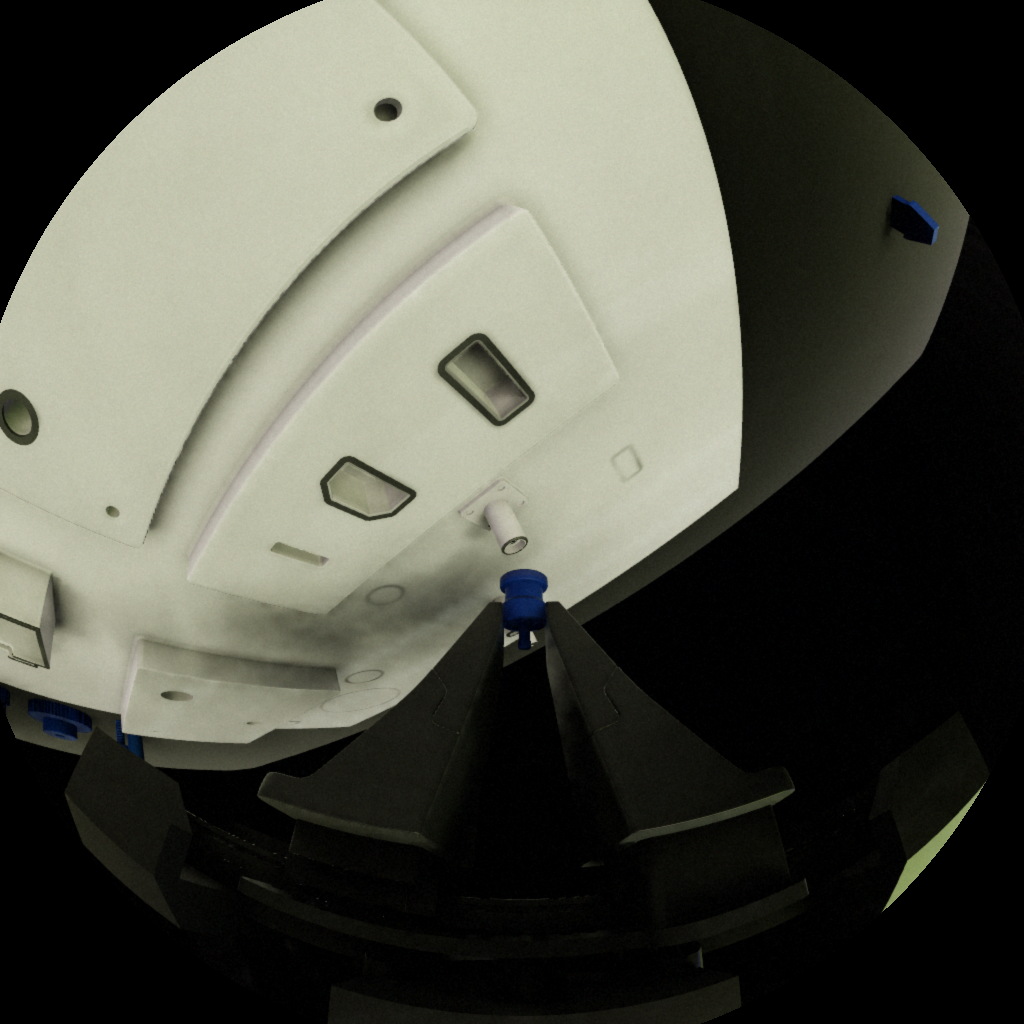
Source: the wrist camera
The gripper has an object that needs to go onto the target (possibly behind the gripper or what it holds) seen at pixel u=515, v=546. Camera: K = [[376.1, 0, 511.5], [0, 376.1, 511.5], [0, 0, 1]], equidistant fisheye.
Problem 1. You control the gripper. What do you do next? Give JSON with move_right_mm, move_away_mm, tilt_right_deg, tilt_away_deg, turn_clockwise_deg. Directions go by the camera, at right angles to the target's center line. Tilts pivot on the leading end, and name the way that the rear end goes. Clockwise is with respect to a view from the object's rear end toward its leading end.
{"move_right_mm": 2.0, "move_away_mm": -8.3, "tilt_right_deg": 22, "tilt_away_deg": 6, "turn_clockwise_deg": 0}
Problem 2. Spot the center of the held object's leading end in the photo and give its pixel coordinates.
(523, 579)
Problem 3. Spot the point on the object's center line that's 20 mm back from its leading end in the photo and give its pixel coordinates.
(524, 642)
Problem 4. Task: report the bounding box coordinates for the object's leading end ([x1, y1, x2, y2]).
[499, 568, 547, 588]
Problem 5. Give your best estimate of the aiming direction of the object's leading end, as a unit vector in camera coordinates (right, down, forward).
[0.00, -0.81, 0.59]
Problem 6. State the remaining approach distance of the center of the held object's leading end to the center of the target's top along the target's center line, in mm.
6.8 mm
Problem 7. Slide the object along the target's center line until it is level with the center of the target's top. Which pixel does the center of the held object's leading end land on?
(514, 560)
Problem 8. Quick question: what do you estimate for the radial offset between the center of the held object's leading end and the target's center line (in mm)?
8.6 mm
